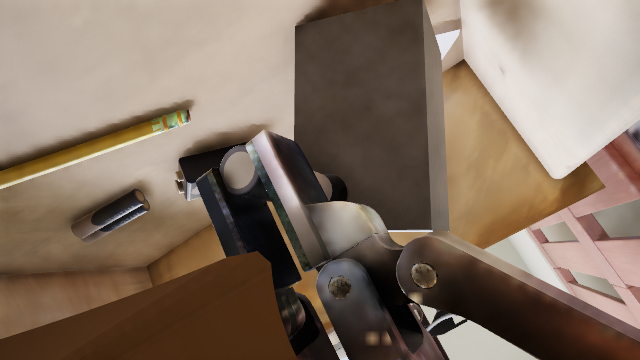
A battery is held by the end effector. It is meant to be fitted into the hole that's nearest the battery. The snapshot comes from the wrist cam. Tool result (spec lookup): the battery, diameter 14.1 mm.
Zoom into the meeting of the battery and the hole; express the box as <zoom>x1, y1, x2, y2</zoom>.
<zoom>230, 120, 380, 270</zoom>
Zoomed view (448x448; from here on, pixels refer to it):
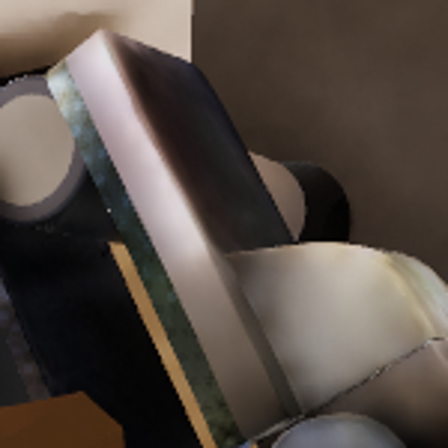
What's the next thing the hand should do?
Move the battery 3.6 mm towards the camera. Then push it straight in.
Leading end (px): (260, 214)
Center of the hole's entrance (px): (292, 222)
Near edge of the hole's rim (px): (349, 236)
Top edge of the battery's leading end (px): (272, 162)
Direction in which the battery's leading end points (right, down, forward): [0.42, 0.14, 0.90]
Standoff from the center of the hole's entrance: 2.5 mm
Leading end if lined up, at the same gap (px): (284, 221)
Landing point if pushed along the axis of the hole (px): (268, 216)
